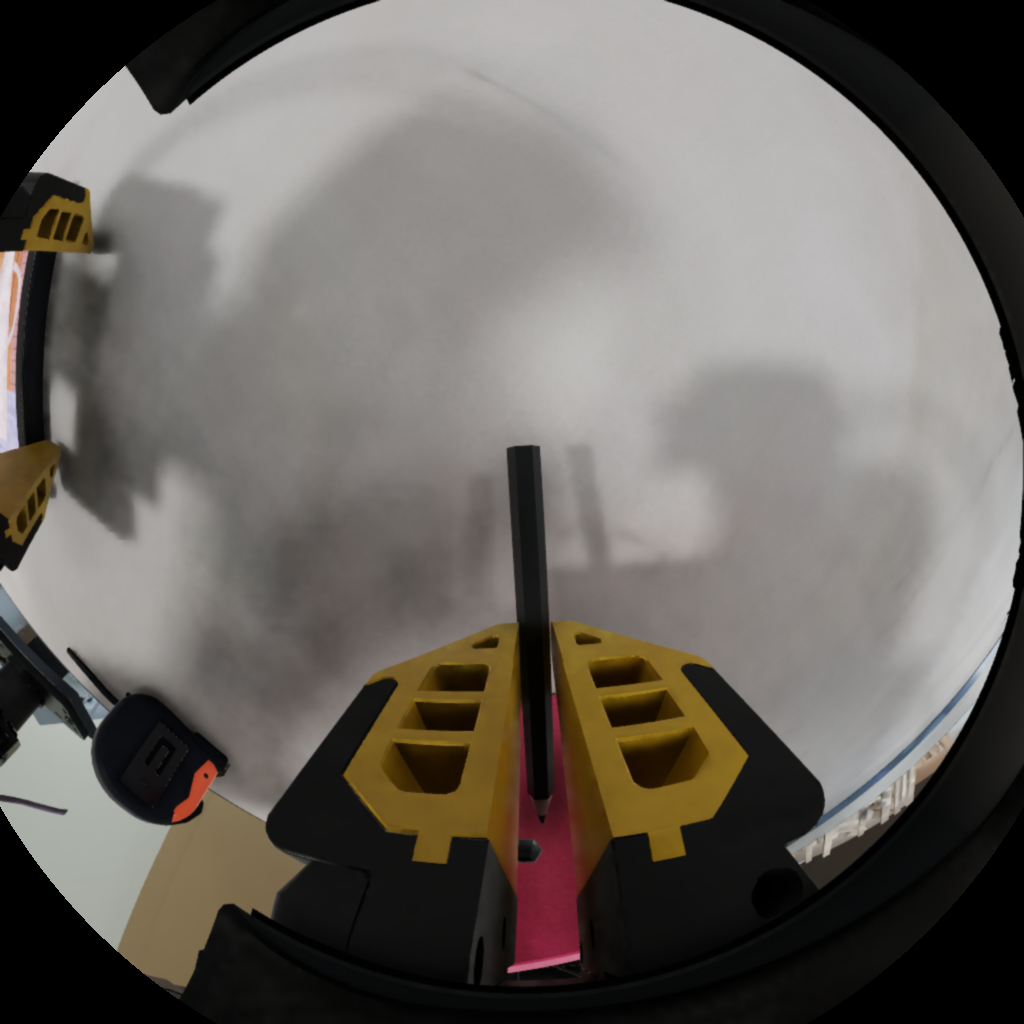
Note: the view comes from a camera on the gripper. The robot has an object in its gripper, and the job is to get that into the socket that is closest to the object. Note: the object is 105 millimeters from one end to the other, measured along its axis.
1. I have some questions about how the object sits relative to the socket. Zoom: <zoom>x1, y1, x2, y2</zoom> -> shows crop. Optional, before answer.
<zoom>450, 740, 600, 890</zoom>
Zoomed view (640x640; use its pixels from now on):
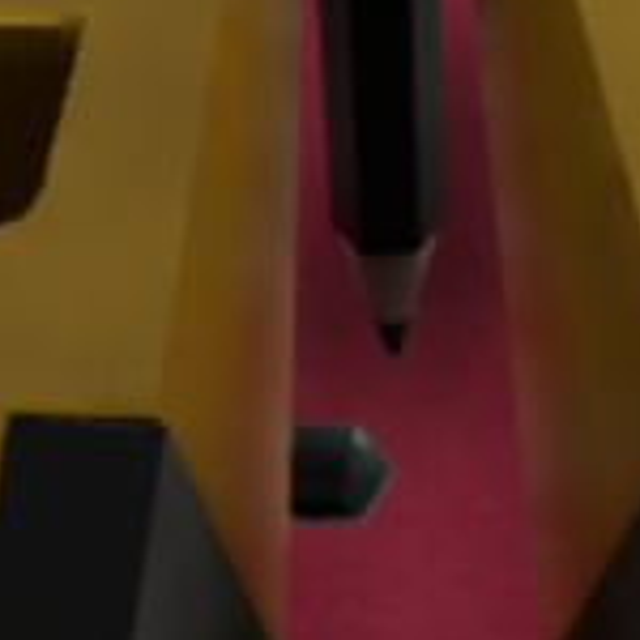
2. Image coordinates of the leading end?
[393, 350]
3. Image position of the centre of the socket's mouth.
[326, 471]
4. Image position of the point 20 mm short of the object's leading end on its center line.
[385, 146]
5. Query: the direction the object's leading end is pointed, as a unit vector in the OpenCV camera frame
[0.06, 1.00, 0.05]
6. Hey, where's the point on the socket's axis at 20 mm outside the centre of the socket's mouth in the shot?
[343, 369]
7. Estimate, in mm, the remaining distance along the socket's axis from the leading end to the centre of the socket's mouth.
8.7 mm
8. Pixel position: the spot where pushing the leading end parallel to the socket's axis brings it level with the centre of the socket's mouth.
[383, 395]
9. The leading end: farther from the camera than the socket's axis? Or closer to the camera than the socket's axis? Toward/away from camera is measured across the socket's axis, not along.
Farther
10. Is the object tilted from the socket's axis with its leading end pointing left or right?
Right
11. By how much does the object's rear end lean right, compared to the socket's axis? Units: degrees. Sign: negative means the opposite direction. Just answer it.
-8
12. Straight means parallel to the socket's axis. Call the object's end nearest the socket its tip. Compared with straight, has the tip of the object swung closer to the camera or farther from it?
closer
